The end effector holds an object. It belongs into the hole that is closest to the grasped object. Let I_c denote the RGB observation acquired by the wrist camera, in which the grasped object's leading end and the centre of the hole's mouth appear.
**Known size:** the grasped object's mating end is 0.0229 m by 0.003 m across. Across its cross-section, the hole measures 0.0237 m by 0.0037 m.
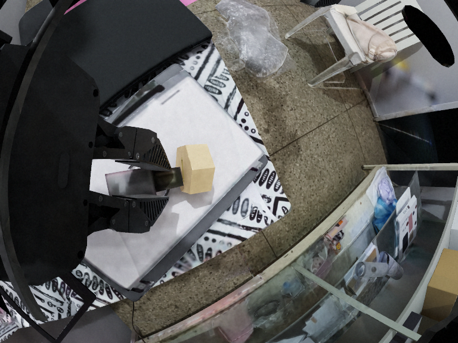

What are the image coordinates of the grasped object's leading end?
[181, 176]

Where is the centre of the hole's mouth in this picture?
[182, 169]

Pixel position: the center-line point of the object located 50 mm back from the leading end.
[140, 184]

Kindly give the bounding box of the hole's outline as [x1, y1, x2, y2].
[181, 159, 184, 179]

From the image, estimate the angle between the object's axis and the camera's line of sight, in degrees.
65 deg

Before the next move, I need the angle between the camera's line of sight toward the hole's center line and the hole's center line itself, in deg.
72 deg

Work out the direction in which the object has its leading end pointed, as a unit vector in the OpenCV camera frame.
[0.77, -0.16, 0.62]

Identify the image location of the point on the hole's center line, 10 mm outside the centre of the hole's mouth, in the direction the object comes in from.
[174, 170]

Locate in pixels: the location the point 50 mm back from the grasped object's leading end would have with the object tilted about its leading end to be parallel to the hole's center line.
[139, 181]

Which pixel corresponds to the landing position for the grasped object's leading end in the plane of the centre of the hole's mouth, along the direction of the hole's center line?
[184, 175]
